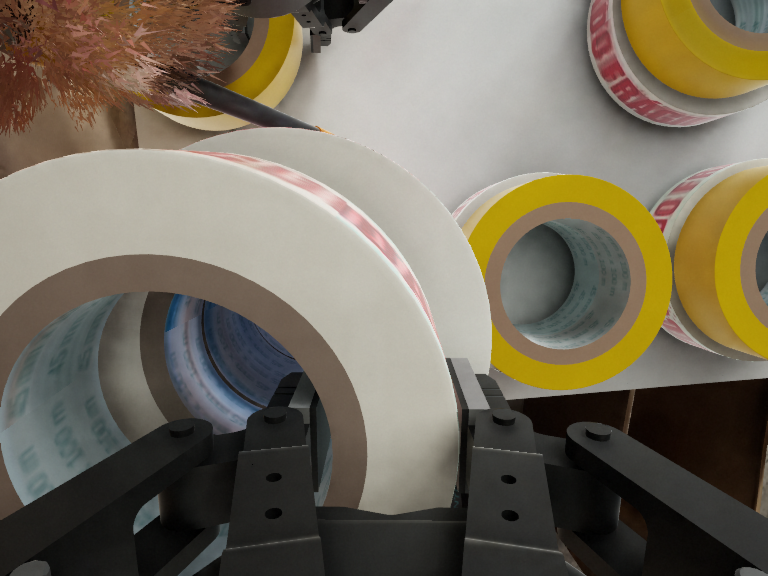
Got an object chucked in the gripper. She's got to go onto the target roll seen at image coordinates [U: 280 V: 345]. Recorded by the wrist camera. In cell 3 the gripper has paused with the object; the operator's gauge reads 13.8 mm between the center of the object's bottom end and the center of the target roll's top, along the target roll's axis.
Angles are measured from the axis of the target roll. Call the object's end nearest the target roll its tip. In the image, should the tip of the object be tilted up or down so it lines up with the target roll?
down
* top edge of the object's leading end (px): (203, 151)
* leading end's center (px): (222, 377)
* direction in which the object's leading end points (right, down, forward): [0.00, -0.24, 0.97]
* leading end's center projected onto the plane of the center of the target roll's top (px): (233, 366)
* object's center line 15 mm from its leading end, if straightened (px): (207, 392)
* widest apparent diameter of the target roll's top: 431 px
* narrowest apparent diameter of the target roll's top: 415 px

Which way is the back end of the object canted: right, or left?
It's canted left.

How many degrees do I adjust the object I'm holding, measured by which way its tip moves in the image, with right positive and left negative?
-2°

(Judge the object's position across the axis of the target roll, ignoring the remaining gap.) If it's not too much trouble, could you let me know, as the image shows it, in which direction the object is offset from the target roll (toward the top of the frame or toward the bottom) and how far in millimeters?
Toward the bottom of the frame, 7.5 mm

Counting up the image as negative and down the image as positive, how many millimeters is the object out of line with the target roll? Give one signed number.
+7.5 mm

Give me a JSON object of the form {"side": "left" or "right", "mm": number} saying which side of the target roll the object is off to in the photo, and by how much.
{"side": "left", "mm": 16.2}
